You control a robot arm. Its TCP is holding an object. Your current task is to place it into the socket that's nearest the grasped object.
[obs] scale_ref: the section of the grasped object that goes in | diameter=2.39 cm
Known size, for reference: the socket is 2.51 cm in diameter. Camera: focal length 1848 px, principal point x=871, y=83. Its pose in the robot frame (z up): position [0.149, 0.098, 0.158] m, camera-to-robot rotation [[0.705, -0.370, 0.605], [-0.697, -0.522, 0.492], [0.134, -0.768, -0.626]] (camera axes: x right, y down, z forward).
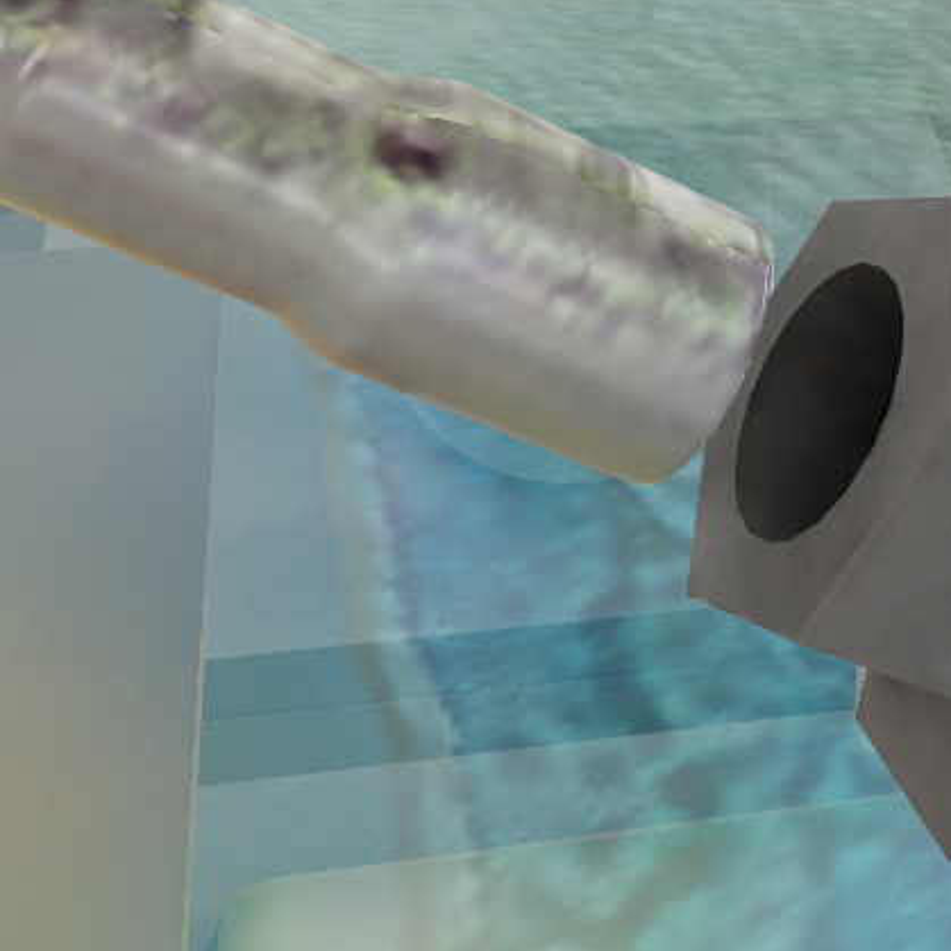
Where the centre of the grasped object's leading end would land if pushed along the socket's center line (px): x=805, y=397
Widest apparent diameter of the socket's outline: 296 px
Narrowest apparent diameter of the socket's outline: 133 px
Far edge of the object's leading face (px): x=650, y=331
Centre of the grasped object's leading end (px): x=697, y=351
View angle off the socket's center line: 63.1°
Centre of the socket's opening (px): x=815, y=399

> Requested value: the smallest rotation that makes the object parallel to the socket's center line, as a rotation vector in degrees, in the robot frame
[0, 0, 1]

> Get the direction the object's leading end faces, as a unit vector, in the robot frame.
[0.65, -0.59, -0.47]
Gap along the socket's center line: 11 mm

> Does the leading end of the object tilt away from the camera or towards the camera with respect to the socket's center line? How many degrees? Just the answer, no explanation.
0.6° towards
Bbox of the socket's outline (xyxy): [734, 264, 904, 542]

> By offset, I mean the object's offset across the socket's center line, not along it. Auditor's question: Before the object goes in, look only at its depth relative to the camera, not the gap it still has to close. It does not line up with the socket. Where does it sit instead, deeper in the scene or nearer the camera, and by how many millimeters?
Deeper in the scene, 2 mm

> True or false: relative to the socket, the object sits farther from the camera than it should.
True
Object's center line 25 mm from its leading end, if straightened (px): x=428, y=236

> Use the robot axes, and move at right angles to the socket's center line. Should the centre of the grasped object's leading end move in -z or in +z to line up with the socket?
+z
